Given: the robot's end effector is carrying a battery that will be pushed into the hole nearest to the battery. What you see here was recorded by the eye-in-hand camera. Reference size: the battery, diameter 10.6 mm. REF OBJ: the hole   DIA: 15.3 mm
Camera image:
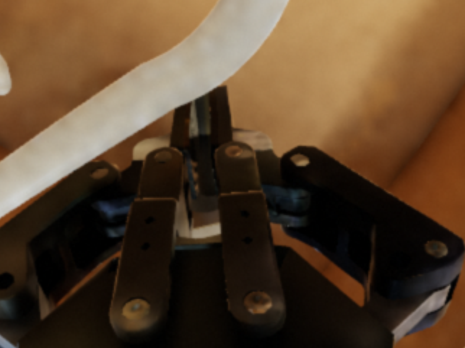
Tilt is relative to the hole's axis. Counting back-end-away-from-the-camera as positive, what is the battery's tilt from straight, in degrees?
5.4 degrees
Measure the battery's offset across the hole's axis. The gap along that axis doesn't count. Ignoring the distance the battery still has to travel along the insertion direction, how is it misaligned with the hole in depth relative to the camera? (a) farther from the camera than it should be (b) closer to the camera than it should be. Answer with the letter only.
a
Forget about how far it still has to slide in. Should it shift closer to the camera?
Yes
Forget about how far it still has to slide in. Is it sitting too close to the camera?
No
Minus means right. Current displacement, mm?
-2.7 mm
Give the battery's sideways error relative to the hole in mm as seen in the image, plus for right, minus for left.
+2.7 mm
